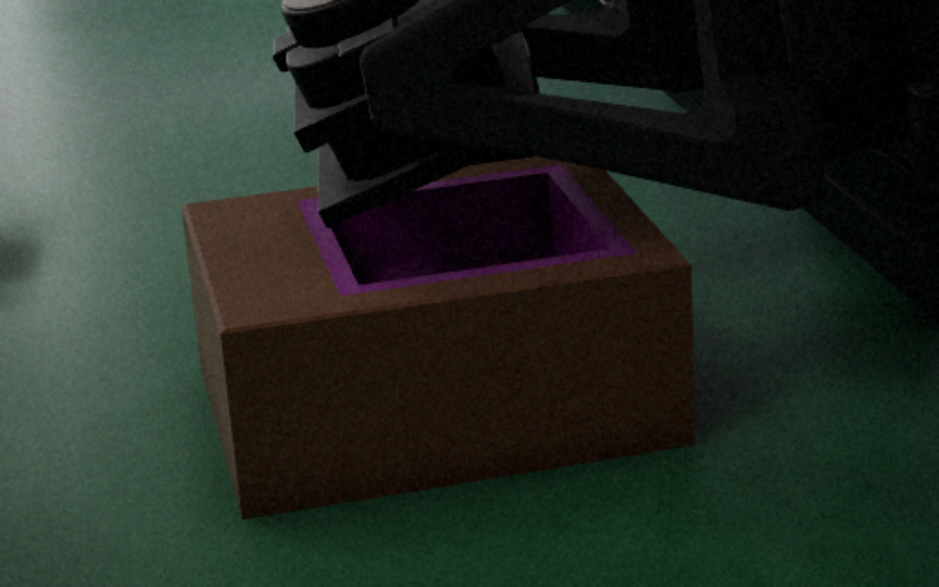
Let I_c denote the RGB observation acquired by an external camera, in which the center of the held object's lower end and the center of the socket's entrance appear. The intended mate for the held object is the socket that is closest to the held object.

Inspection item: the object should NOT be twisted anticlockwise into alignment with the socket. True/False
False
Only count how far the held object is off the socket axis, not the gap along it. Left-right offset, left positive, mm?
3.9 mm
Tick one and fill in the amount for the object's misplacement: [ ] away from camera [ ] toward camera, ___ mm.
Away from camera, 2.0 mm
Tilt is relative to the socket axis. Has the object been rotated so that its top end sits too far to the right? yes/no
no
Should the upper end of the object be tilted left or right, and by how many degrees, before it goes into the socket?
Right, 21.2 degrees
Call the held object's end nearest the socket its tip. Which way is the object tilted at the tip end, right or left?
Right
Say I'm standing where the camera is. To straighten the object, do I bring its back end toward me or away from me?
Away
